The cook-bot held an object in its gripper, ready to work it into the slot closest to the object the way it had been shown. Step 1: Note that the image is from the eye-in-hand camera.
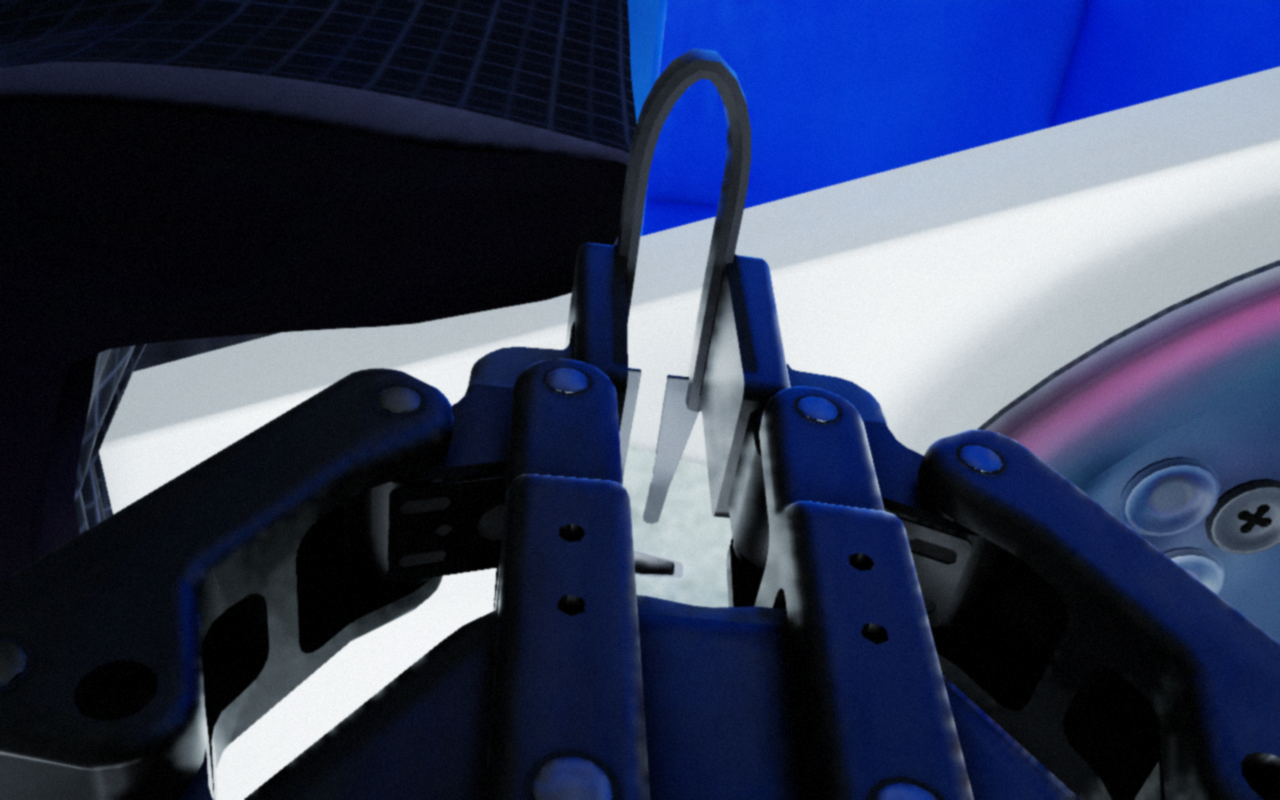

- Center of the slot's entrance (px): (626, 560)
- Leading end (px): (630, 519)
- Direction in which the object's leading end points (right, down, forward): [-0.14, 0.87, 0.48]
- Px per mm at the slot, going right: 5.7
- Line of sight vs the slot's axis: 50°
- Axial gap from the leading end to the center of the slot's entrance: 10 mm
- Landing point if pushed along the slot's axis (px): (616, 563)

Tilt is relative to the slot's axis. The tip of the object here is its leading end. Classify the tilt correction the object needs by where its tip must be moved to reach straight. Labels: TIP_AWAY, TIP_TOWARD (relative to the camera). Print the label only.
TIP_AWAY

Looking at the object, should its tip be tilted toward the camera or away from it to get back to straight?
away

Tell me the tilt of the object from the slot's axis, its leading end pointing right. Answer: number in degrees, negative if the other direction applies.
7

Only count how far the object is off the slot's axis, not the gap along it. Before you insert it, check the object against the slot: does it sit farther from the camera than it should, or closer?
Closer

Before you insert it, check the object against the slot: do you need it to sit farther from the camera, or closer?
Farther
